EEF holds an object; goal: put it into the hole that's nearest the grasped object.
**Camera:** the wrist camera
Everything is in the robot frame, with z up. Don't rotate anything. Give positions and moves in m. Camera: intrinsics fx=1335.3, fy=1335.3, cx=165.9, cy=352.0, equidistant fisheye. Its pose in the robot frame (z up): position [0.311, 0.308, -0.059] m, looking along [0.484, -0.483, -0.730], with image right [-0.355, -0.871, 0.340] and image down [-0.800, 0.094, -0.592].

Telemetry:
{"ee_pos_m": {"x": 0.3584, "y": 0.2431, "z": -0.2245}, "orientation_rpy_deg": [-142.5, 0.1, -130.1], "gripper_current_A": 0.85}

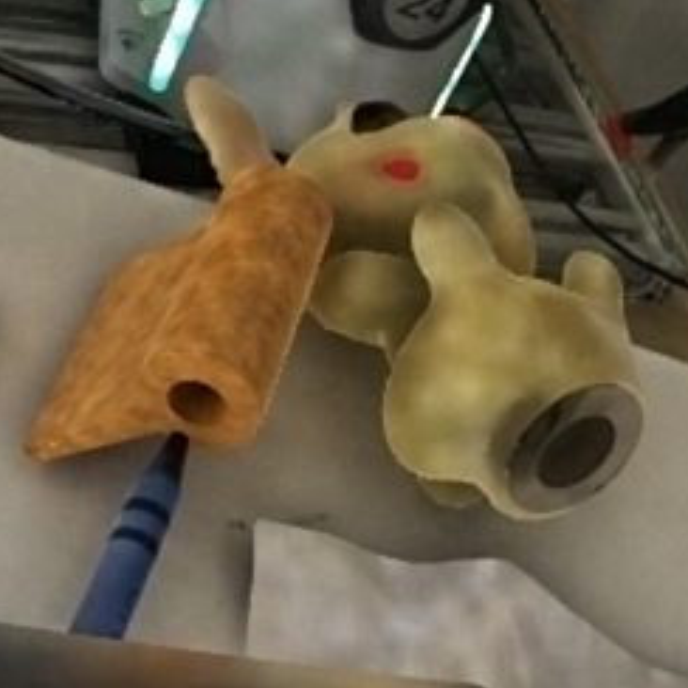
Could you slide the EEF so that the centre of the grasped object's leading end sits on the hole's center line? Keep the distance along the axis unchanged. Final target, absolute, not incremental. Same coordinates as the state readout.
{"x": 0.3586, "y": 0.2433, "z": -0.2178}

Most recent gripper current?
0.85 A
